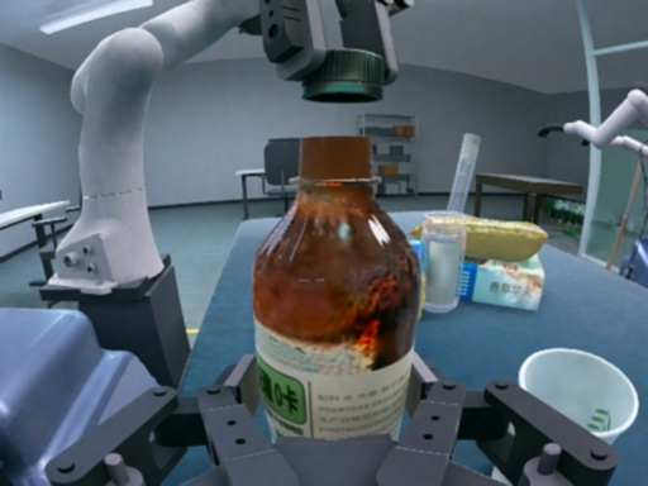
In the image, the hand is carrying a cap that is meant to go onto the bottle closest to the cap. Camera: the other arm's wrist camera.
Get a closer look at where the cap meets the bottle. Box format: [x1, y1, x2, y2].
[280, 40, 410, 170]
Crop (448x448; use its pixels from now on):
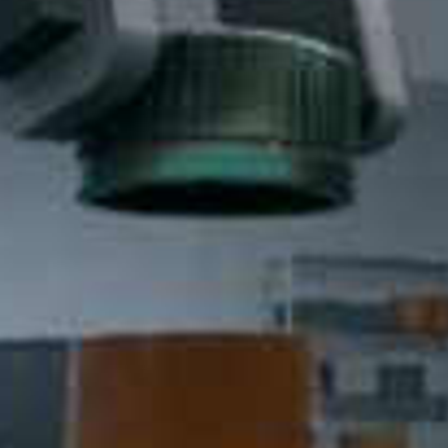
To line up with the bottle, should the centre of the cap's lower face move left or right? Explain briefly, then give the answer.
Leading end at [214, 201], bottle at [194, 338]
Gap along the axis ≈ 15.8 mm
Pushed straight on, it lands at [217, 342]
Its miss has a component of 23.0 px right
Scale that way ≈ 9.46 px/mm
Offset = 23.0 / 9.46 = 2.4 mm
Answer: left
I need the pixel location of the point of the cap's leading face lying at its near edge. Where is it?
[215, 179]
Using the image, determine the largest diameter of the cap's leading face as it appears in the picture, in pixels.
282 px
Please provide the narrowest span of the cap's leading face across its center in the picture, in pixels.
40 px
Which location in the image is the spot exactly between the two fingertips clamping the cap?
[206, 81]
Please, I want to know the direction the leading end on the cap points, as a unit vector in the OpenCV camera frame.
[0.00, 0.95, 0.30]
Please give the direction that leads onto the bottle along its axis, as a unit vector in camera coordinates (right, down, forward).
[0.02, 0.96, 0.27]
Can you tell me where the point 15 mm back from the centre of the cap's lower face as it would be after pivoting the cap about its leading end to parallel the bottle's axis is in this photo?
[211, 72]
